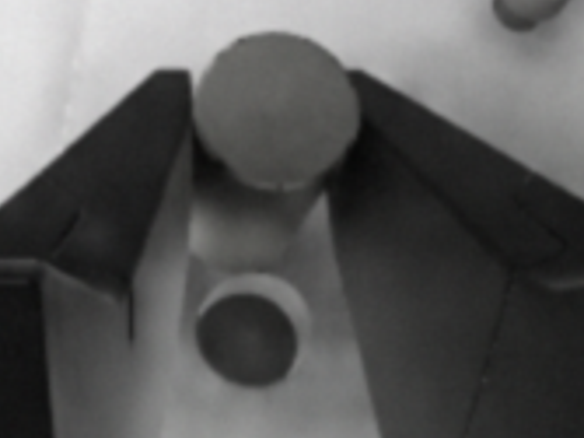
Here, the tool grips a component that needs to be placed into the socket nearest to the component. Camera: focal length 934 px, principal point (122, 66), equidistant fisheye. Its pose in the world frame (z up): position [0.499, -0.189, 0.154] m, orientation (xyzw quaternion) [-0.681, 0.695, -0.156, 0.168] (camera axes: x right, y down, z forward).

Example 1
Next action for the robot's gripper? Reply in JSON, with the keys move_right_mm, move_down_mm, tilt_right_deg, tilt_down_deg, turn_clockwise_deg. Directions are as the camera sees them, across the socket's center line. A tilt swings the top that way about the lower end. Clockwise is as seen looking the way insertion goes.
{"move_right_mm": 2.1, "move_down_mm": 15.4, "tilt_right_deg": 1, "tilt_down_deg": -5, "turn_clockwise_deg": 0}

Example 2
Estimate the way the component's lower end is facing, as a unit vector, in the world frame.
[0.08, -0.02, -1.00]

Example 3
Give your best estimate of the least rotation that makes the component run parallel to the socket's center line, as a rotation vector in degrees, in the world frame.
[1, 5, 0]

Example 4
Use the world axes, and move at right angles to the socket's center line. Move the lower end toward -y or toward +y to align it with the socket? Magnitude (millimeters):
2 mm -y

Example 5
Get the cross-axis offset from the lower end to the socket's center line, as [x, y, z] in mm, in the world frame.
[-15.5, -1.9, 0.0]
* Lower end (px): (238, 220)
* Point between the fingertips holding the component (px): (245, 112)
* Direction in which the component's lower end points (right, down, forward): [0.04, 0.37, 0.93]
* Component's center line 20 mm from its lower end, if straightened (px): (253, 173)
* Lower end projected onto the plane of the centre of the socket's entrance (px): (236, 228)
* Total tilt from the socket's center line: 5°
